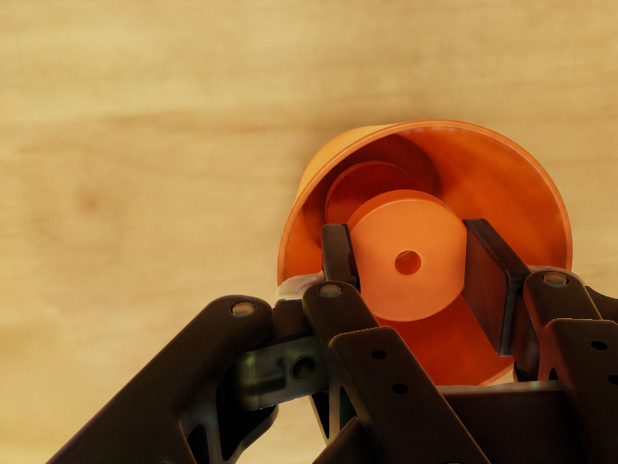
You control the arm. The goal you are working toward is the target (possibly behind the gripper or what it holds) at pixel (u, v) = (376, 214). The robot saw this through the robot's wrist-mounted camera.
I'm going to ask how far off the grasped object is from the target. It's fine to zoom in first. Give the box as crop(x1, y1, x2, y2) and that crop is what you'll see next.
crop(260, 90, 540, 370)
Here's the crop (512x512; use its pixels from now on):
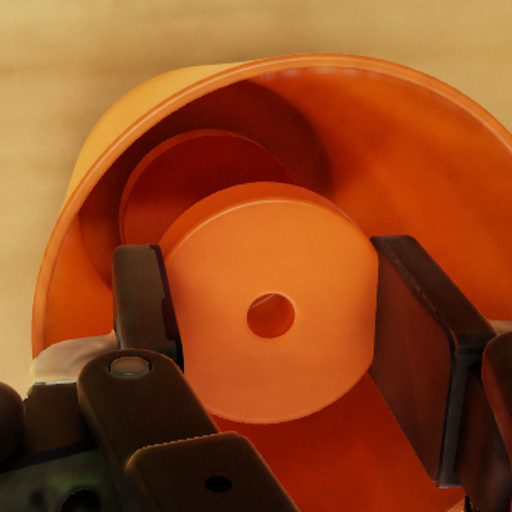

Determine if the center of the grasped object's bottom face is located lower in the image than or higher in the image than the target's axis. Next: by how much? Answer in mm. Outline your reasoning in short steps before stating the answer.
Leading end at (257, 292), target at (213, 226)
Gap along the axis ≈ 47.4 mm
Pushed straight on, it lands at (206, 222)
Its miss has a component of 4.9 px up in the image
Scale that way ≈ 4.82 px/mm
Offset = 4.9 / 4.82 = 1.0 mm
So: Higher, 1.0 mm

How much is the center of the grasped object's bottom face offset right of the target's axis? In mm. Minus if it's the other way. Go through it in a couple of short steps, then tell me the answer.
Leading end at (257, 292), target at (213, 226)
Gap along the axis ≈ 47.4 mm
Pushed straight on, it lands at (206, 222)
Its miss has a component of 7.2 px left
Scale that way ≈ 4.89 px/mm
Offset = 7.2 / 4.89 = 1.5 mm
So: -1.5

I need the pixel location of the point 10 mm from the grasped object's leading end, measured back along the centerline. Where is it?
(269, 315)

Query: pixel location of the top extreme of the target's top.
(216, 134)

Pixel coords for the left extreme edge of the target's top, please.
(121, 228)

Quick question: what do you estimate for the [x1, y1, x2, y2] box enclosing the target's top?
[123, 137, 303, 314]

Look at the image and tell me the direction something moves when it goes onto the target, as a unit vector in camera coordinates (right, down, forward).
[-0.07, -0.27, 0.96]

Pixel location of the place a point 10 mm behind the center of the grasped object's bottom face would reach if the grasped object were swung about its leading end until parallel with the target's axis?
(272, 312)
